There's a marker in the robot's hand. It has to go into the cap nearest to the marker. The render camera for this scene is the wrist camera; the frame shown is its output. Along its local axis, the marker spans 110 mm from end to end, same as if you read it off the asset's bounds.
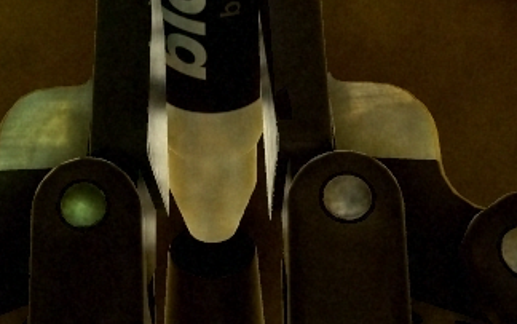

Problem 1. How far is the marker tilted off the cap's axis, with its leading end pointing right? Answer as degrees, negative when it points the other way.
0
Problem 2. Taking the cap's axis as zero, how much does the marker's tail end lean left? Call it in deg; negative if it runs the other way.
0
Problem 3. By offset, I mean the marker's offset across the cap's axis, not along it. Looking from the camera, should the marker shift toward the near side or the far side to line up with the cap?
Far side
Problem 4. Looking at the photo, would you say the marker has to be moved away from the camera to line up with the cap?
Yes
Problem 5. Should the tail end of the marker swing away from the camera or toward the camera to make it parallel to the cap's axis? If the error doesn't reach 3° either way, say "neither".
neither
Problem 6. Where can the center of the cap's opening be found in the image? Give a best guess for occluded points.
[212, 250]
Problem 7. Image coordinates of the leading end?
[212, 226]
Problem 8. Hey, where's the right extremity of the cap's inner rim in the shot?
[254, 249]
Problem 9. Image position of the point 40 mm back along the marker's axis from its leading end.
[210, 16]
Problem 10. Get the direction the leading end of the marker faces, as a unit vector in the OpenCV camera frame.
[0.02, 0.86, 0.52]
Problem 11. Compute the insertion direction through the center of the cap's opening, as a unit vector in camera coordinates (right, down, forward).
[0.02, 0.87, 0.50]
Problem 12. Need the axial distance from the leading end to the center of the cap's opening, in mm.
7.1 mm
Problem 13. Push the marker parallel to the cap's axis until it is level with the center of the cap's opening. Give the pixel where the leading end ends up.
[213, 259]
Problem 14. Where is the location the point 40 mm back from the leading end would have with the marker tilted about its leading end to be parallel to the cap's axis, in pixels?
[207, 13]
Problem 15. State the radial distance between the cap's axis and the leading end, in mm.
2.4 mm
